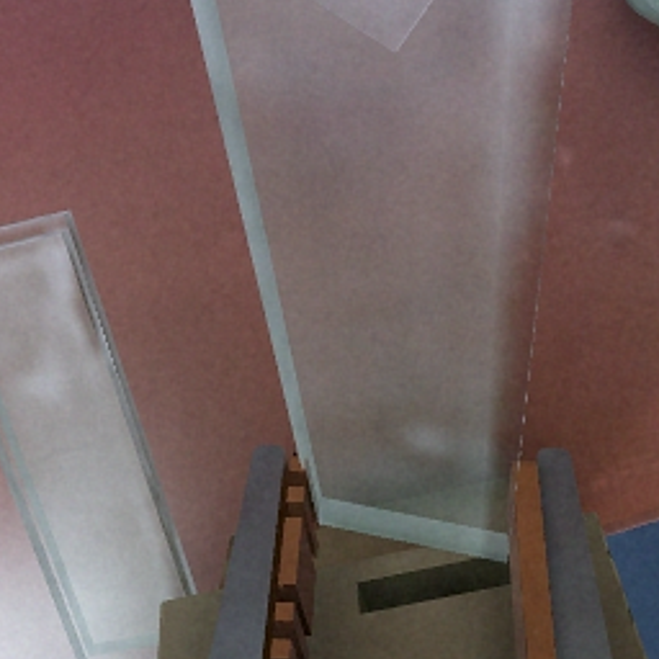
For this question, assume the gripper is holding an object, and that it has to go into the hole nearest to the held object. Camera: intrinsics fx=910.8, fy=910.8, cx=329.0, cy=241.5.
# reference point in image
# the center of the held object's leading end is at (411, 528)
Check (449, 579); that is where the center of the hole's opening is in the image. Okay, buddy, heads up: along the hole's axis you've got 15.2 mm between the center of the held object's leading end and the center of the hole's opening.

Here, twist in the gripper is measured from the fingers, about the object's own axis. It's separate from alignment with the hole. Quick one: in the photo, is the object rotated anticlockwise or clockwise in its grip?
It's rotated clockwise in its grip.
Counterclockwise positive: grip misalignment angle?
-11°
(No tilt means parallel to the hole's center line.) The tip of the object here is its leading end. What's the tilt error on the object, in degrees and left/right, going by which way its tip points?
7° left
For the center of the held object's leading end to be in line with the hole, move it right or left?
Right
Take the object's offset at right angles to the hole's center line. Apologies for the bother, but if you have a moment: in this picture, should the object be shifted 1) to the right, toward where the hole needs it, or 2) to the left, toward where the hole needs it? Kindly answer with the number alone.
1
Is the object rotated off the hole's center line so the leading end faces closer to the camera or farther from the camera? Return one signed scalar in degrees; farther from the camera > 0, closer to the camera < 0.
+7
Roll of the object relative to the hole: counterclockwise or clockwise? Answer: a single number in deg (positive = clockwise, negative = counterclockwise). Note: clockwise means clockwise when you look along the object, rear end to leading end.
+21
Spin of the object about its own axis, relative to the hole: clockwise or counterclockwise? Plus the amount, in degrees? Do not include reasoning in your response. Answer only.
Clockwise, 21 degrees
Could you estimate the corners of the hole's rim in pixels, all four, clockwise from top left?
(356, 582), (537, 545), (546, 576), (359, 614)
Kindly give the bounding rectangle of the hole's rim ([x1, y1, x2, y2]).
[356, 545, 546, 614]
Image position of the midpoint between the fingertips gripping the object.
(410, 483)
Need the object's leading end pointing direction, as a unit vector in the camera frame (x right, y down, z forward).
[0.10, 0.68, 0.73]
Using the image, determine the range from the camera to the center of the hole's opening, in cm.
14.0 cm
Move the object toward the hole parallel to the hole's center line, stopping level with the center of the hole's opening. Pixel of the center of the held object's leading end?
(430, 583)
